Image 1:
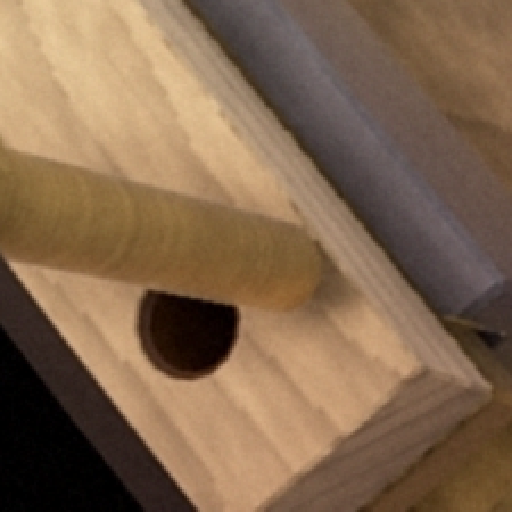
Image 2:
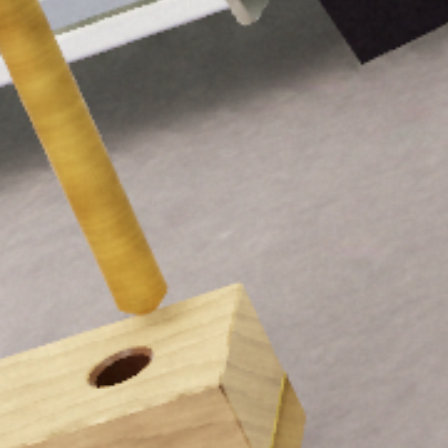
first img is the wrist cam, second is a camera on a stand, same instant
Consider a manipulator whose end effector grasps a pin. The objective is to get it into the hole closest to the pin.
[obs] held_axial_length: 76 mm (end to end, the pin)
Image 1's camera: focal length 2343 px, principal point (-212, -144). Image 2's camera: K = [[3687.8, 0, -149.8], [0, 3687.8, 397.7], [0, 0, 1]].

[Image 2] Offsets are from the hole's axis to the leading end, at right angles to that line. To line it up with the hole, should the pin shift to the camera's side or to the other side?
the camera's side

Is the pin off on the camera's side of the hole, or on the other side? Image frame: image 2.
the other side

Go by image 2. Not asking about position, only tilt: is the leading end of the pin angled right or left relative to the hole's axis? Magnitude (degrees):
Left, 1 degree

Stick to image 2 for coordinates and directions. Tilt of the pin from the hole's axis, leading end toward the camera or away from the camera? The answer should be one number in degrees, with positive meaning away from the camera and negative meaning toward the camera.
+3

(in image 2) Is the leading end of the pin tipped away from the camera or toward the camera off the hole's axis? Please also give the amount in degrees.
Away, 3 degrees

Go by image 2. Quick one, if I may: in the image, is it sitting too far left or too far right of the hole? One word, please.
right

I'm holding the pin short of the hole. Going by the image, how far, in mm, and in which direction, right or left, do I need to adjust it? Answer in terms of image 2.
5.5 mm, left
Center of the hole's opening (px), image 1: (186, 321)
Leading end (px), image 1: (288, 268)
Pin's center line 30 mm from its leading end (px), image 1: (45, 213)
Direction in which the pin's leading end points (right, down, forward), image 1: [0.61, 0.24, 0.75]
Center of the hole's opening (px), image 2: (120, 365)
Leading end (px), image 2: (147, 306)
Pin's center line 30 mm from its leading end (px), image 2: (42, 76)
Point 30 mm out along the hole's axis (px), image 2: (4, 132)
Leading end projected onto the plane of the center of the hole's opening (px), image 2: (153, 319)
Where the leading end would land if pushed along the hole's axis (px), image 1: (299, 273)

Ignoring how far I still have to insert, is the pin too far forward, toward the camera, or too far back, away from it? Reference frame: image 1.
It's too far forward.

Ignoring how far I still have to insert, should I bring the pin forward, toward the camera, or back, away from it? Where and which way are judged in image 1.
I should bring it back.

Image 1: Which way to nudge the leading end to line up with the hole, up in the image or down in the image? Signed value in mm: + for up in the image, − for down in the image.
-5.5

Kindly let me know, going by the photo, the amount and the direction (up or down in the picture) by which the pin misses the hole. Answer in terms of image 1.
Up, 5.5 mm
